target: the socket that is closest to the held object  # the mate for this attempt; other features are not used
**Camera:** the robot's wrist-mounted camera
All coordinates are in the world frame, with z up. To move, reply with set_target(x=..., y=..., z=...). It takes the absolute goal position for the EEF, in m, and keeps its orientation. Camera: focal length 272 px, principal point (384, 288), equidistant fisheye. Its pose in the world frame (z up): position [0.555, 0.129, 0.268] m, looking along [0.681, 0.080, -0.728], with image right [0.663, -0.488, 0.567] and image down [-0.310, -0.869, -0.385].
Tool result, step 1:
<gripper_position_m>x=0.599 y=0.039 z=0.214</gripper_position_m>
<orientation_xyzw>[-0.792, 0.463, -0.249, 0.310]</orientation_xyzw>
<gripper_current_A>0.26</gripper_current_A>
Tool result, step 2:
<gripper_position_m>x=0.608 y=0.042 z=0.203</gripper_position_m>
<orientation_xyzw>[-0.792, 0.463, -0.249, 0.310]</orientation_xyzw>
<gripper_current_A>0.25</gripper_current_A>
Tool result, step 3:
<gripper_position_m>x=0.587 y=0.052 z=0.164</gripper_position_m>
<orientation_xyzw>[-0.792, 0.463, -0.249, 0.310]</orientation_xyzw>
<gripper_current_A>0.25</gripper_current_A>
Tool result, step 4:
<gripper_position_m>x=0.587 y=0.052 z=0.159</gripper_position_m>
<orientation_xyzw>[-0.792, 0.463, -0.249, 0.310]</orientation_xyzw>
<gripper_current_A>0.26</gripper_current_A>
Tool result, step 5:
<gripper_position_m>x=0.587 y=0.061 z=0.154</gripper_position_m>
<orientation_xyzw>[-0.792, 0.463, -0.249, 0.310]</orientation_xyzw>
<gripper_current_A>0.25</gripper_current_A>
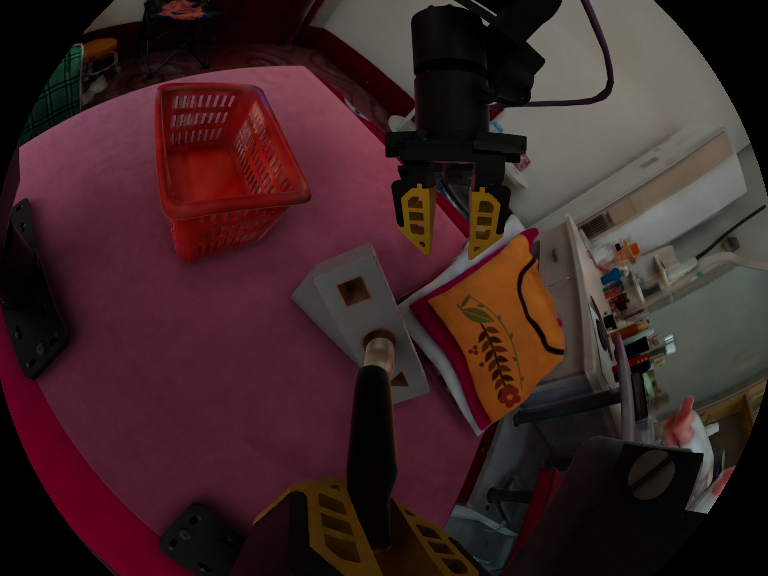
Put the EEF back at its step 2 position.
set_target(x=0.608, y=0.042, z=0.203)
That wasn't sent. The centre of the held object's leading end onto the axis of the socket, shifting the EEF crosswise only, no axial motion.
set_target(x=0.587, y=0.061, z=0.154)
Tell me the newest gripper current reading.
0.25 A
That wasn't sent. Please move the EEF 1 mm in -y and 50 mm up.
set_target(x=0.587, y=0.060, z=0.204)
